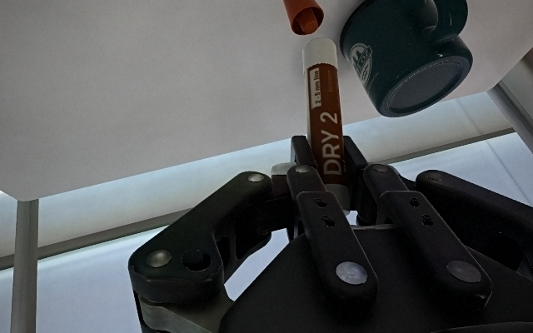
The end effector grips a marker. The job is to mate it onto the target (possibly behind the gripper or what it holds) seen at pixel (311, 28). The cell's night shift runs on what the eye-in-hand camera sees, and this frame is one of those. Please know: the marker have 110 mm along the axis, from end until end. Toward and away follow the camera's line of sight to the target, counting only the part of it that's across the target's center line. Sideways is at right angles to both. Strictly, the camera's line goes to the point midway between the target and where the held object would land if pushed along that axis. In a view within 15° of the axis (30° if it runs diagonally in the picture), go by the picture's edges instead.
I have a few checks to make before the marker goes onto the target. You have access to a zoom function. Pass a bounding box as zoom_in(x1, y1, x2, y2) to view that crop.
zoom_in(270, 0, 370, 100)
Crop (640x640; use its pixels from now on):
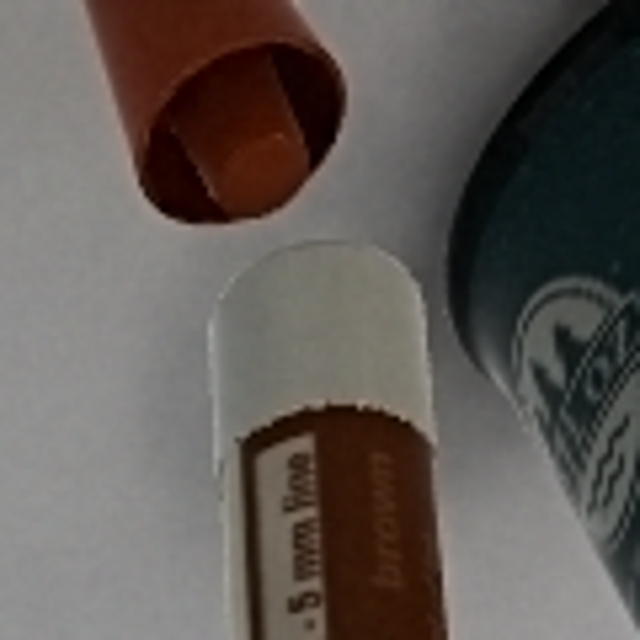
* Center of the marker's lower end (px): (315,311)
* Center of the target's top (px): (263,179)
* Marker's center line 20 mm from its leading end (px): (329,508)
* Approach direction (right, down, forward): [-0.28, -0.86, 0.43]
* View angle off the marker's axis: 49 degrees
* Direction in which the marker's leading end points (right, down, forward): [0.00, -0.93, 0.38]
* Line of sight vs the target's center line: 47 degrees
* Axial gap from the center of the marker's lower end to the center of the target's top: 10.5 mm
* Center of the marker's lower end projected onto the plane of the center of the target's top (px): (272,225)
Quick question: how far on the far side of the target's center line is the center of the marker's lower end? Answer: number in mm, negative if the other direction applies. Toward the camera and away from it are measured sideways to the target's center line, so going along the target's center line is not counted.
5.3
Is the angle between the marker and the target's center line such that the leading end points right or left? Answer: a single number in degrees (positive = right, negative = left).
17
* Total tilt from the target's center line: 17 degrees
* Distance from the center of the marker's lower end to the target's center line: 5.4 mm
